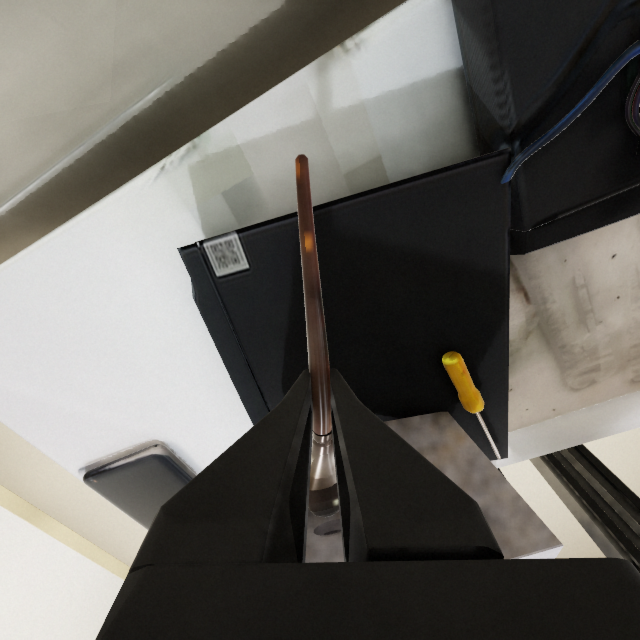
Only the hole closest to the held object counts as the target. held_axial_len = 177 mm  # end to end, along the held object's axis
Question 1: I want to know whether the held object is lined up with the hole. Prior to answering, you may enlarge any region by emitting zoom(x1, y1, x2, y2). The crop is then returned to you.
zoom(240, 430, 390, 580)
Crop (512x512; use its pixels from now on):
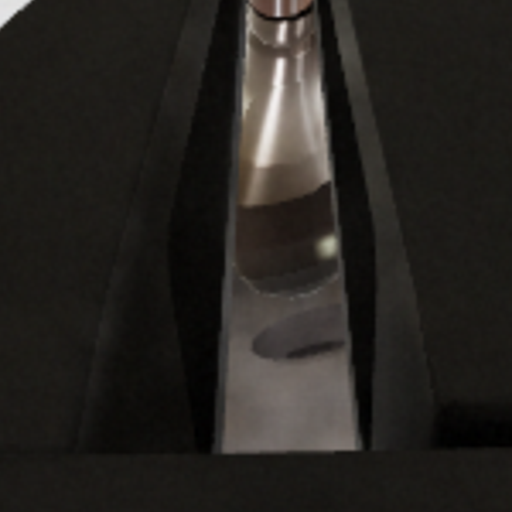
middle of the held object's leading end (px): [303, 292]
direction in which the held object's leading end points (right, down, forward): [0.05, 0.90, 0.43]
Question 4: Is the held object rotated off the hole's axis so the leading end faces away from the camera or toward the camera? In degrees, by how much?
away, 1°
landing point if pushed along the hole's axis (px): [304, 307]
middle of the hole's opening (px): [315, 331]
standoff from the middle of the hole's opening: 4.4 mm
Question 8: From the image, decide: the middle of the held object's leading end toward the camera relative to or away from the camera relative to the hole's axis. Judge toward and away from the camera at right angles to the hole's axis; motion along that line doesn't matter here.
away
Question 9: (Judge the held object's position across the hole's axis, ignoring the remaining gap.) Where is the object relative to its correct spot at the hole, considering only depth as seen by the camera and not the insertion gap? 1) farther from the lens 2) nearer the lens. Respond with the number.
1
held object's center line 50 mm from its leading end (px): [289, 91]
